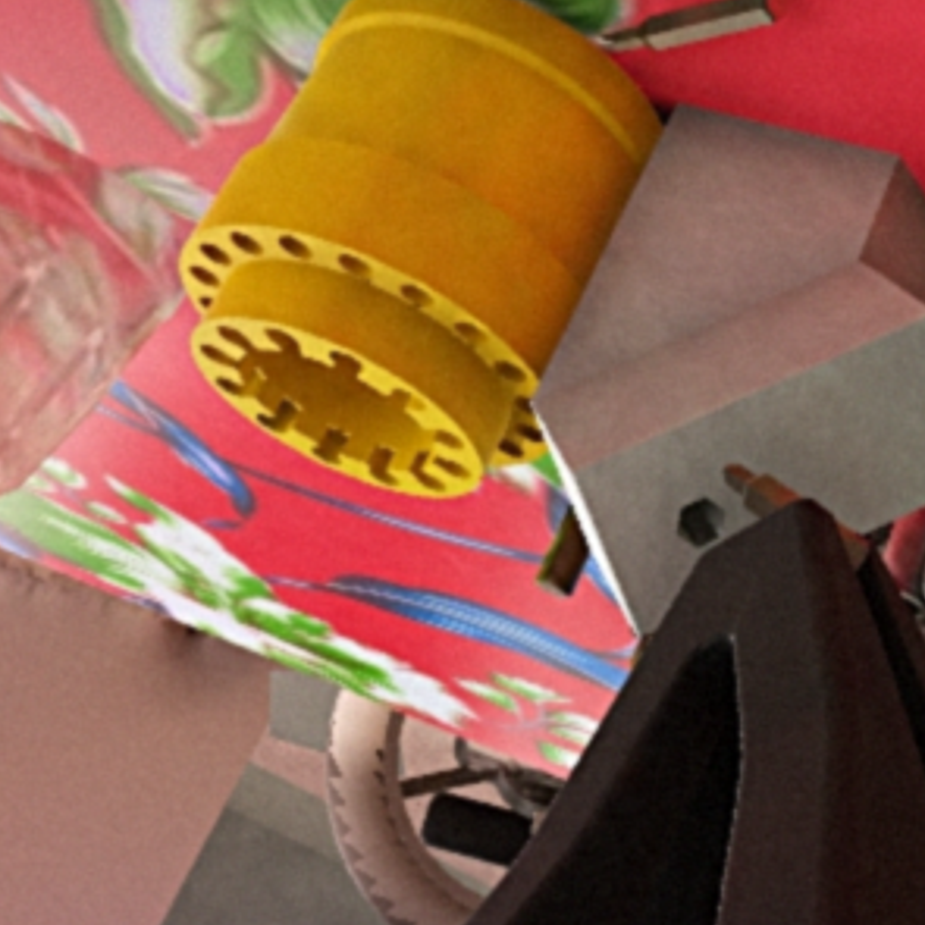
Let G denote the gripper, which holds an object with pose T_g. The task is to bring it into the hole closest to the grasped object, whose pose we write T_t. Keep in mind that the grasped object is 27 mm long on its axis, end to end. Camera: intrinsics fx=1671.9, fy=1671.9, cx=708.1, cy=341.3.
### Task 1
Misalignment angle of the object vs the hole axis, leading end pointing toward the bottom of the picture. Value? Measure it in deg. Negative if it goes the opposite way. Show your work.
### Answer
Leading end at (726, 469)
10 mm back along its center line: (767, 499)
If it were straight, that would be at (757, 507)
The difference has a component of 7.4 px toward the top of the picture
At about 9.56 px/mm, that's 7.4 / 9.56 = 0.8 mm
Its tail end leans asin(0.8 / 10) = 5° that way, so its leading end points toward the bottom of the picture
Answer: 5
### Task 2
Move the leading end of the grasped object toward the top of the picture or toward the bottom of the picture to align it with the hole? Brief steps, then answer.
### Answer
Leading end at (726, 469), hole at (701, 522)
Gap along the axis ≈ 4.7 mm
Pushed straight in, it lands at (713, 453)
Its miss has a component of 68.1 px toward the top of the picture
Scale that way ≈ 8.81 px/mm
Offset = 68.1 / 8.81 = 7.7 mm
Answer: down
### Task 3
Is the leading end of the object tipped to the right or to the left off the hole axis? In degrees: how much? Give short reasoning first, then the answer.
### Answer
Leading end at (726, 469)
10 mm back along its center line: (767, 499)
If it were straight, that would be at (757, 507)
The difference has a component of 10.7 px to the right
At about 9.93 px/mm, that's 10.7 / 9.93 = 1.1 mm
Its tail end leans asin(1.1 / 10) = 6° that way, so its leading end points to the left
Answer: left, 6°
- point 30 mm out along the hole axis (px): (795, 655)
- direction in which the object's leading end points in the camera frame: [-0.39, -0.21, 0.90]
